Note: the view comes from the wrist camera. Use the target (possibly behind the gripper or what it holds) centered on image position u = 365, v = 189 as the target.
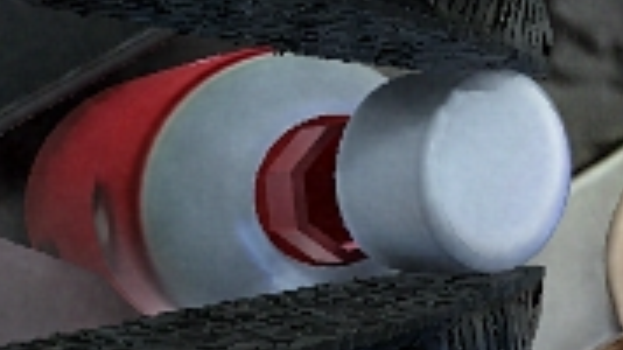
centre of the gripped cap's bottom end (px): (410, 172)
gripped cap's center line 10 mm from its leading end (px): (475, 170)
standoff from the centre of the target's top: 15.8 mm
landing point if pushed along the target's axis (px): (365, 174)
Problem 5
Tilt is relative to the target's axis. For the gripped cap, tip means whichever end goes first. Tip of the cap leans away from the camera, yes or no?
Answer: No
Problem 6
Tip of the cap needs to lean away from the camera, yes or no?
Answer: Yes
